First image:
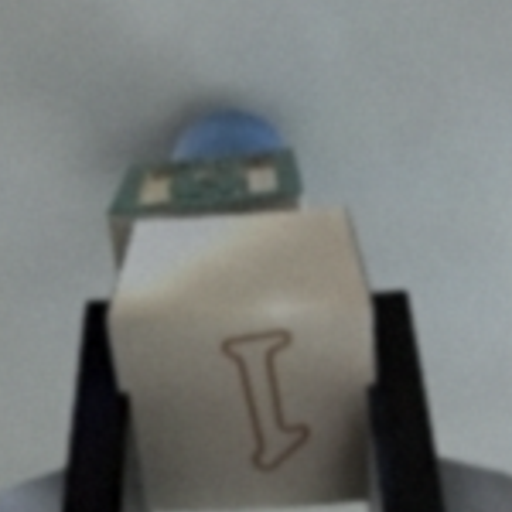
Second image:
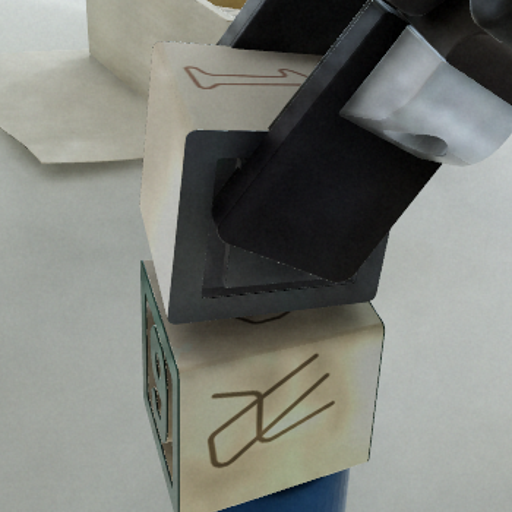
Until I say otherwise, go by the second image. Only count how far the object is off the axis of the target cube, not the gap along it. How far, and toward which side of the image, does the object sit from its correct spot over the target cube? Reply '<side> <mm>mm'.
left 1.1mm
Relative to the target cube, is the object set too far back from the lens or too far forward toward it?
Too far back from the lens, 4.7 mm.
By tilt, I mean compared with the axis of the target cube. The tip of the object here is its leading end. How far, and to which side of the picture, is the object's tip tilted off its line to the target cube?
5.7° to the left
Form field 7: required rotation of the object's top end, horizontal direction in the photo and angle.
Left, 5.7°
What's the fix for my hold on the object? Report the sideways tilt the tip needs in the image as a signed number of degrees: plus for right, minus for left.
5.7°
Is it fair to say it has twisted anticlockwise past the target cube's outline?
No
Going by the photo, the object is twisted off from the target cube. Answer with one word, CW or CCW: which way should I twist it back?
CCW
